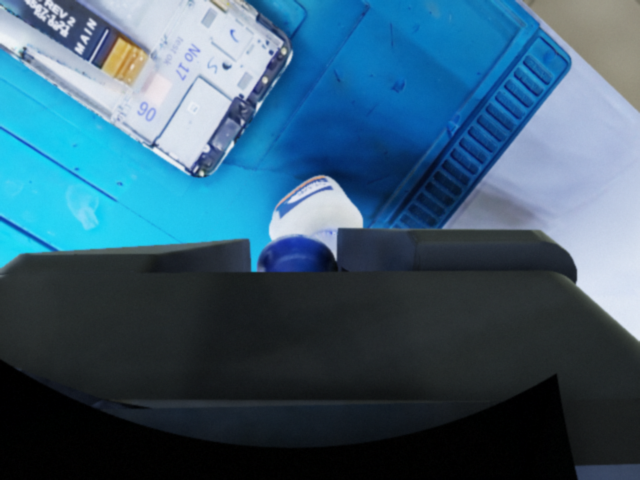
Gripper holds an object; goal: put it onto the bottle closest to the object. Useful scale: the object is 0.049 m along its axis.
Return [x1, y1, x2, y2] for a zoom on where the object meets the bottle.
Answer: [160, 130, 370, 340]
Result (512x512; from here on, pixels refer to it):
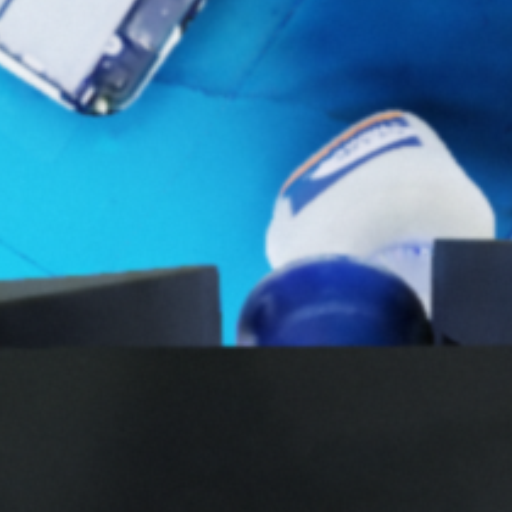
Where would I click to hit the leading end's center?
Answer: [333, 337]
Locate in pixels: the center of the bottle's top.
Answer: [417, 295]
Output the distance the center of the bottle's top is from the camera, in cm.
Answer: 15.5 cm
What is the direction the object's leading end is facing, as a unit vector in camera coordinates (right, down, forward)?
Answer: [-0.10, -0.28, 0.95]
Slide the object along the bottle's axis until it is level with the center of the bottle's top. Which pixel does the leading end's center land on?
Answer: [328, 285]
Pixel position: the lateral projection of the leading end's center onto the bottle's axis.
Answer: [434, 347]
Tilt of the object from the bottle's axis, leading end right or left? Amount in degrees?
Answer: Left, 1°
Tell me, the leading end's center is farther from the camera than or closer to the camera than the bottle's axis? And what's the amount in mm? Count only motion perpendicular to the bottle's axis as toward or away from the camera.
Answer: Closer, 4.1 mm
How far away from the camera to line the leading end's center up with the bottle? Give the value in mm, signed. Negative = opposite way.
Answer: 4.1
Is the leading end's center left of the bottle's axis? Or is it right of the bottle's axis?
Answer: Left
